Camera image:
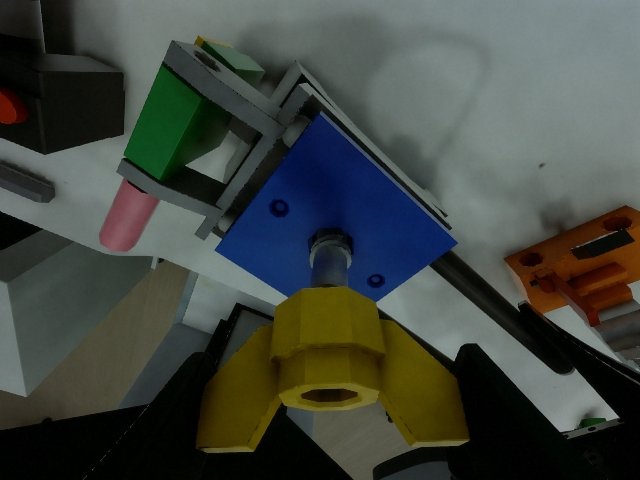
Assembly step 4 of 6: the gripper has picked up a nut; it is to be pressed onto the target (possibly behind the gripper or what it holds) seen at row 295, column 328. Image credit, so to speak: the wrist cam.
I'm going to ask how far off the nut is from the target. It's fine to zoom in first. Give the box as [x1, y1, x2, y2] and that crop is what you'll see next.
[190, 190, 480, 480]
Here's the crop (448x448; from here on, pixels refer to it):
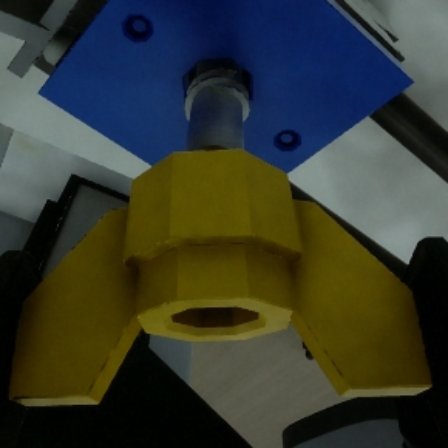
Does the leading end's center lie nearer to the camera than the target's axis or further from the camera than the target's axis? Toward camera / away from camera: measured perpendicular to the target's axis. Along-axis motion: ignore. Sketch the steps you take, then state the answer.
Leading end at (210, 190), target at (213, 162)
Gap along the axis ≈ 12.4 mm
Pushed straight on, it lands at (212, 154)
Its miss has a component of 8.4 px nearer to the camera
Scale that way ≈ 2.9 px/mm
Offset = 8.4 / 2.9 = 2.9 mm
So: nearer
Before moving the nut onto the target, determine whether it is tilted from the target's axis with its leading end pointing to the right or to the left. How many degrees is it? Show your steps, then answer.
Leading end at (210, 190)
30 mm back along its center line: (215, 341)
If it were straight, that would be at (201, 324)
The difference has a component of 15.4 px to the right
At about 5.73 px/mm, that's 15.4 / 5.73 = 2.7 mm
Its rear end leans asin(2.7 / 30) = 5° that way, so its leading end points to the left
So: left, 5°
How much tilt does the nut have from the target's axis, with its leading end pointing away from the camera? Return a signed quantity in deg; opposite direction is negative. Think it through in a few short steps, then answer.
If it were straight, the nut would be seen about 47° from end-on
It's seen about 61° from end-on
Its rear end leans 61 - 47 = 14° further from the camera, so its leading end points nearer to the camera
So: -14
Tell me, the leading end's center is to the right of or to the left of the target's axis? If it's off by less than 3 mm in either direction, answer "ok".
ok
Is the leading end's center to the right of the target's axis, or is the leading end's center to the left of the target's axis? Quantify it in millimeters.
left, 0.3 mm
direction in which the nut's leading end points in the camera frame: [-0.02, -0.71, 0.70]
